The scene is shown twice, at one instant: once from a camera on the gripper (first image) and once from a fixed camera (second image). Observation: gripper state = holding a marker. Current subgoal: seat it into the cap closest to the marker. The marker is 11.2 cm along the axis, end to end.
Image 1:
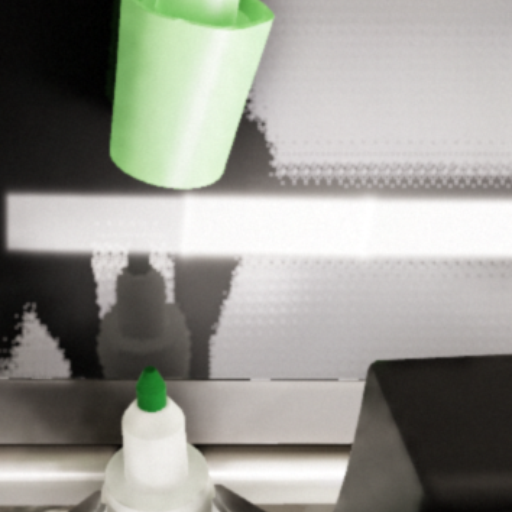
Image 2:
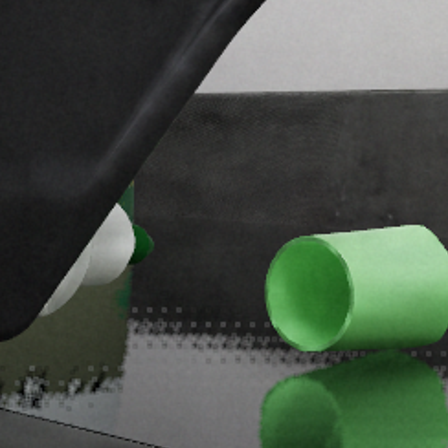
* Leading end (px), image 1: (149, 368)
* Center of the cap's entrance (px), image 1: (166, 158)
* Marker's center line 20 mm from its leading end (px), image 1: (156, 476)
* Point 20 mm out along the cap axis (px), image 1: (143, 278)
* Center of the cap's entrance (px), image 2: (308, 294)
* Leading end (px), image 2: (148, 246)
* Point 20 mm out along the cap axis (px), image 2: (200, 301)
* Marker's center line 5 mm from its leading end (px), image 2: (120, 243)
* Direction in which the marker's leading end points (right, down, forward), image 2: [0.48, 0.02, 0.88]
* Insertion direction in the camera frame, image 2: [0.66, -0.04, 0.75]
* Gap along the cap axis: 30.6 mm
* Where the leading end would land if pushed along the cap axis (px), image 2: (323, 243)
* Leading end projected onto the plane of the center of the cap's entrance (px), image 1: (188, 186)

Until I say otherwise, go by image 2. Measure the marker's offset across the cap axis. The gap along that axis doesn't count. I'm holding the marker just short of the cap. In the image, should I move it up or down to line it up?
down

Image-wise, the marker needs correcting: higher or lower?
Lower

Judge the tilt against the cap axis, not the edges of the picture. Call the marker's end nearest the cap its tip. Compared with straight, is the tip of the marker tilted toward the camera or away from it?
The tip is tilted 12.6° away from the camera.

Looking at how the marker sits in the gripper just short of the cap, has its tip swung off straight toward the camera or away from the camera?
Its tip has swung 12.6° away from the camera.

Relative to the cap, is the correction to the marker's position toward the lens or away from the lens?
Away from the lens

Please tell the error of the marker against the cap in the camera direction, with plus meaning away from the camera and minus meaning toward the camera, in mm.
-3.0 mm

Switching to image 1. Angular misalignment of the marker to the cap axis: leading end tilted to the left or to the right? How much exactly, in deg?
Left, 12.8°

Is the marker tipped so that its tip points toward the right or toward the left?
Its tip points toward the left.
